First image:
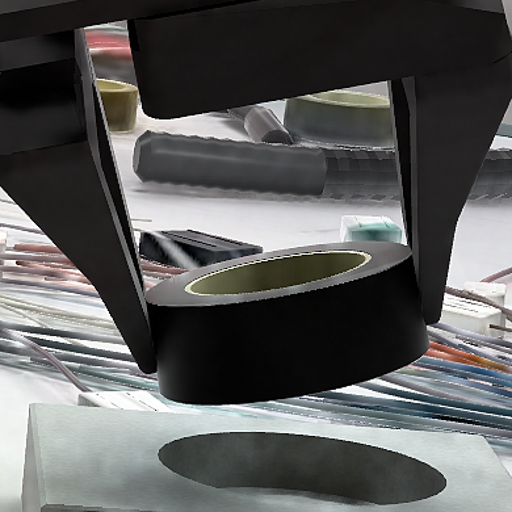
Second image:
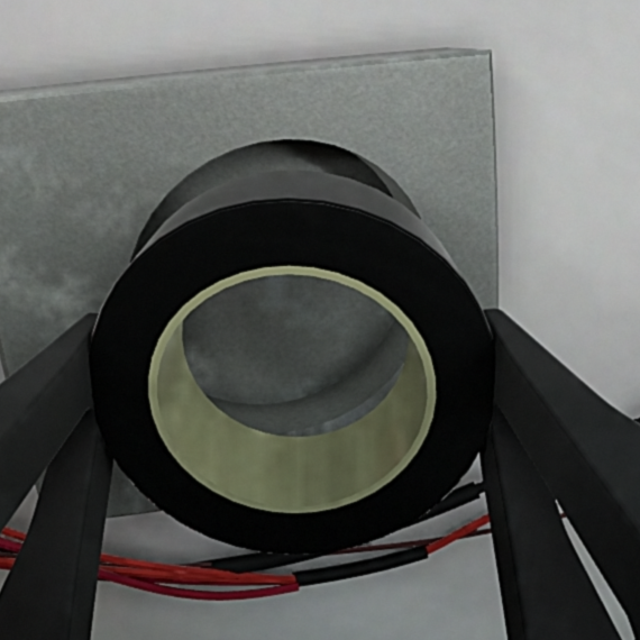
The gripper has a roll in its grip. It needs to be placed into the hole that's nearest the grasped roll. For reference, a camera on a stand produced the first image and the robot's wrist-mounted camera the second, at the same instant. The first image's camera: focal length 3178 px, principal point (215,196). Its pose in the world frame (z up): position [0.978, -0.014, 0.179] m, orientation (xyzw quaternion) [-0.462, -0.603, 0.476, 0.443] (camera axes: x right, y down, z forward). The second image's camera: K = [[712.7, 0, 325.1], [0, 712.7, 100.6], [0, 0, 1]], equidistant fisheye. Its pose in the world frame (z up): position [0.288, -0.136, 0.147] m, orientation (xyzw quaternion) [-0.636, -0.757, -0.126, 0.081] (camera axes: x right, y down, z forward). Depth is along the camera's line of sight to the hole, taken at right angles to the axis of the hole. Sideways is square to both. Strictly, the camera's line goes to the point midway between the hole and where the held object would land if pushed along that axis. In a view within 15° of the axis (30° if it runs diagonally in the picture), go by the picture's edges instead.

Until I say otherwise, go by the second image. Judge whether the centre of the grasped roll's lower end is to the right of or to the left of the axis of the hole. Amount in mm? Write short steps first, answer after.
Leading end at (294,340), hole at (286,296)
Gap along the axis ≈ 20.7 mm
Pushed straight in, it lands at (268,297)
Its miss has a component of 15.9 px to the left
Scale that way ≈ 5.22 px/mm
Offset = 15.9 / 5.22 = 3.0 mm
Answer: 3.0 mm left

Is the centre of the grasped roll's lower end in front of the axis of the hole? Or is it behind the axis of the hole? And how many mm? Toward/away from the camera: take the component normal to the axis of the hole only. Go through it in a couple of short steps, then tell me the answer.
The second image: leading end at (294,340), hole at (286,296)
The first image: leading end at (294,369), hole at (302,467)
Let g be the gap along the axis, d the offset away from the second image's camera, and s the offset to the right in the second image
s ≈ -3.0 mm
In the second image it looks 6.8 mm out along the axis: 0.42 g + 0.91 d + 0.02 s = 6.8
In the first image it looks 20.1 mm out along the axis: 0.97 g - 0.2 d + 0.12 s = 20.1
Solving: g = 20.7 mm, d = -2.0 mm
Answer: 2.0 mm in front

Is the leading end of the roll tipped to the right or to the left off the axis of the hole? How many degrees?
13° right

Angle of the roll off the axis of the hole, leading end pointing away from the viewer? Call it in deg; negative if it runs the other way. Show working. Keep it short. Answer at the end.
Leading end at (294,340)
20 mm back along its center line: (291,398)
If it were straight, that would be at (330,397)
The difference has a component of 16.8 px toward the viewer
At about 6.03 px/mm, that's 16.8 / 6.03 = 2.8 mm
Its tail end leans asin(2.8 / 20) = 8° that way, so its leading end points away from the viewer
Answer: 8
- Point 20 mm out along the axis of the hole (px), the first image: (311,374)
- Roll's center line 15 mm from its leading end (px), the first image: (282,300)
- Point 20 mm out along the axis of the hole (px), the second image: (314,337)
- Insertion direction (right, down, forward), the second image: [-0.28, -0.09, 0.96]
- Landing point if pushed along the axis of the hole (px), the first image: (285,465)
